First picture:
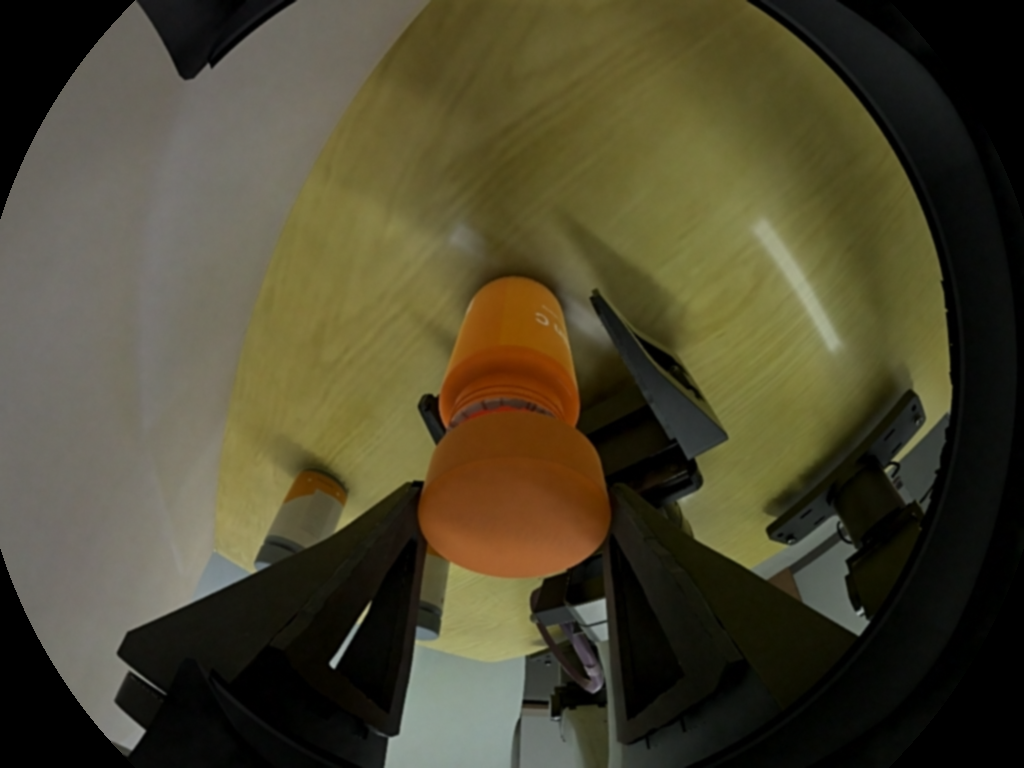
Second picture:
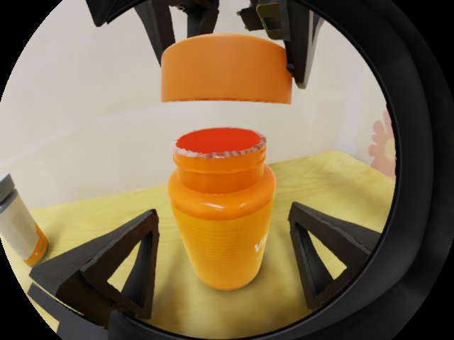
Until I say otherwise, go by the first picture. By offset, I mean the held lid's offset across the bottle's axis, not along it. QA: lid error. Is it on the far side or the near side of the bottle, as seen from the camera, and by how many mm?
Near side, 1.8 mm
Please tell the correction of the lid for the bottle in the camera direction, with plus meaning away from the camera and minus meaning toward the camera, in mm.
+1.8 mm
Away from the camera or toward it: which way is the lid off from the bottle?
toward
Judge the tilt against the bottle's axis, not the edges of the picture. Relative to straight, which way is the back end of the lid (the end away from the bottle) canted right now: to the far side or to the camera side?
Camera side
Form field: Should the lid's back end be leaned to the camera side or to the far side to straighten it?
The back end should be leaned 5° to the far side.
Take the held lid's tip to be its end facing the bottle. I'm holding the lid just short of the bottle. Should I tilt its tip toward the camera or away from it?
Toward the camera.
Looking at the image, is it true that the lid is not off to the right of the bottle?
No
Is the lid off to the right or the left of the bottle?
It's off to the right.
